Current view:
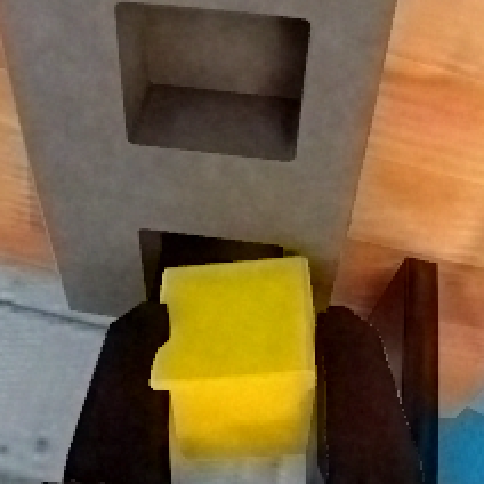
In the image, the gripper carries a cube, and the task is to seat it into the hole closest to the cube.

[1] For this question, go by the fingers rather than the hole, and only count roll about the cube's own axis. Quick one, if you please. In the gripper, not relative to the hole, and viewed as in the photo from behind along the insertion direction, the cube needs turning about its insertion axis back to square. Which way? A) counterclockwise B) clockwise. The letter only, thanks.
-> B
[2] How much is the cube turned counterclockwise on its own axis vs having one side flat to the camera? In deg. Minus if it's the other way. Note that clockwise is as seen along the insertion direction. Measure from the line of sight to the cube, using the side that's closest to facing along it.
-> 9
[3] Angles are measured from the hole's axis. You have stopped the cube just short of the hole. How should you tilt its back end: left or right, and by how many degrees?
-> Left, 5°
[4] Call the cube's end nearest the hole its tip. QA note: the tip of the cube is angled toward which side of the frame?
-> Left
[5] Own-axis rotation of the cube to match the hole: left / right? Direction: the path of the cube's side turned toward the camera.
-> right
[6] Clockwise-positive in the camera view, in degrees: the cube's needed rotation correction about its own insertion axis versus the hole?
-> 11°
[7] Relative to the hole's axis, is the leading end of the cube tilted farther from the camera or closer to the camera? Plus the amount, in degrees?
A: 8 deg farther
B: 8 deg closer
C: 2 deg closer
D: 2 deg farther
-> A
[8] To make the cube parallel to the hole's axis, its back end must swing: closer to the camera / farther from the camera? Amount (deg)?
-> 8 deg farther
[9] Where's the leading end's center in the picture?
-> (244, 306)
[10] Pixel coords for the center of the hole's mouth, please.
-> (210, 280)
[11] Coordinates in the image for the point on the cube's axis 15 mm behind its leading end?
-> (243, 365)
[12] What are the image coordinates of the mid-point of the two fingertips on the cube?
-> (244, 330)
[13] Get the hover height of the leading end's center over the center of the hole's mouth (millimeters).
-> 5.5
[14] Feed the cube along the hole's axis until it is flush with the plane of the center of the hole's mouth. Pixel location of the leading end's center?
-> (247, 285)
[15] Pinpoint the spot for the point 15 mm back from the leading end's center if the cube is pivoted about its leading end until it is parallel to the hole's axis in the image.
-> (235, 370)
